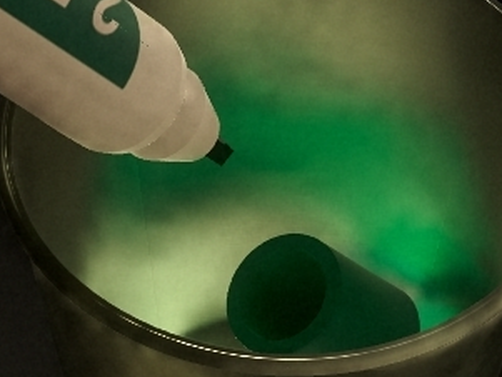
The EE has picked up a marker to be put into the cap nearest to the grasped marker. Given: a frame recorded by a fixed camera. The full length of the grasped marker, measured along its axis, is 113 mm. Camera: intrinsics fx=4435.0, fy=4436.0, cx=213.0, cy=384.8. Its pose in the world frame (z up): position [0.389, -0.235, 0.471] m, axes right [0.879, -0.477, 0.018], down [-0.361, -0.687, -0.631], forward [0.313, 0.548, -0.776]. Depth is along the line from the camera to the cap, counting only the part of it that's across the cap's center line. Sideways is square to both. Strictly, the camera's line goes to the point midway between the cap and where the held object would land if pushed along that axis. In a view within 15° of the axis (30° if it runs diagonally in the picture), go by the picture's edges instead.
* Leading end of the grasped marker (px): (221, 151)

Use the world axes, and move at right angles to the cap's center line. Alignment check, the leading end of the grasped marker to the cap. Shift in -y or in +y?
-y
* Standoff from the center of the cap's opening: 29 mm

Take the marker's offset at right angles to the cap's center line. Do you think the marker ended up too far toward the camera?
Yes

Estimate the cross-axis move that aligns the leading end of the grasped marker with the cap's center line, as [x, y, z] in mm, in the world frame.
[-8.0, -1.5, -5.5]
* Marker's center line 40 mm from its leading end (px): (29, 23)
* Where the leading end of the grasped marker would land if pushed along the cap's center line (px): (333, 234)

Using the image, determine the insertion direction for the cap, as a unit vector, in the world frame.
[0.57, 0.00, -0.82]
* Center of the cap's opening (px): (282, 293)

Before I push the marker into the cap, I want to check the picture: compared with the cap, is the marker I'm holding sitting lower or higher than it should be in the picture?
higher

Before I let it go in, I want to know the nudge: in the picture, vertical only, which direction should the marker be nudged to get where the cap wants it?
Down

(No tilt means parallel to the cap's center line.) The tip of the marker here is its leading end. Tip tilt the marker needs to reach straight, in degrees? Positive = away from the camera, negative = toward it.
+4°
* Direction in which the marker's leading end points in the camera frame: [0.54, 0.32, 0.78]
